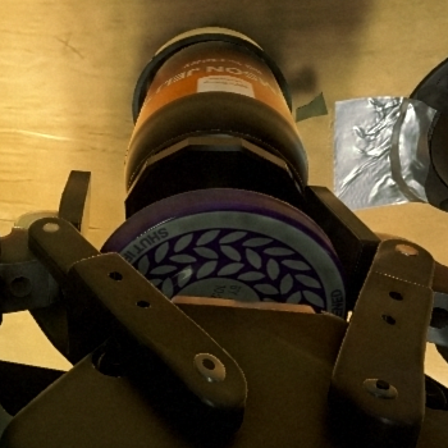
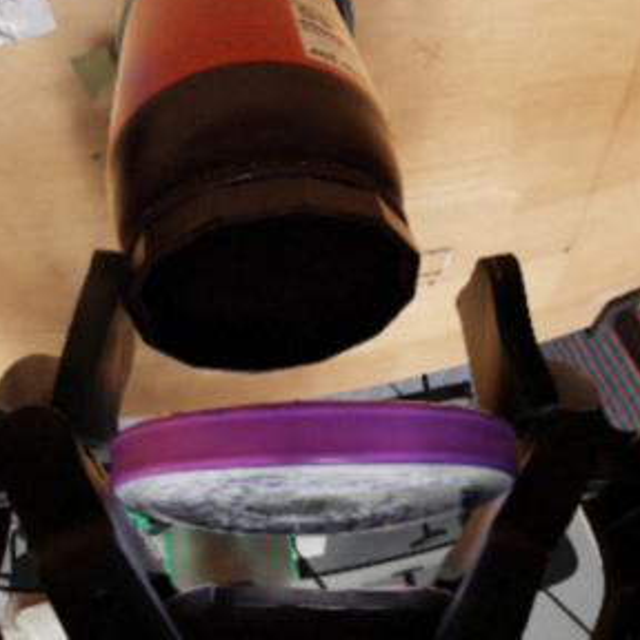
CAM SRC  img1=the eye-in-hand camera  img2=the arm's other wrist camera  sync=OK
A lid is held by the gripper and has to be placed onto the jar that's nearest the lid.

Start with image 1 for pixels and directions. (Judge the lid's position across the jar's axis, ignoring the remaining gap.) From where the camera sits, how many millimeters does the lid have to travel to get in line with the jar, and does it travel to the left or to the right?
1 mm, to the right
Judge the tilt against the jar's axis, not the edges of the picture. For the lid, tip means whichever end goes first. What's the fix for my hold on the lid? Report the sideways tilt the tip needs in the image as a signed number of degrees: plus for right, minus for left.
9.4°
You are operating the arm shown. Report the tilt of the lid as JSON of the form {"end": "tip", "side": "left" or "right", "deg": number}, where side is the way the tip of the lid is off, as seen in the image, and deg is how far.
{"end": "tip", "side": "left", "deg": 9.4}
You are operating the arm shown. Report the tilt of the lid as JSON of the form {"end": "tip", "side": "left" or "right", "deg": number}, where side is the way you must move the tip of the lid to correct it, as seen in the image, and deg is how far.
{"end": "tip", "side": "right", "deg": 9.4}
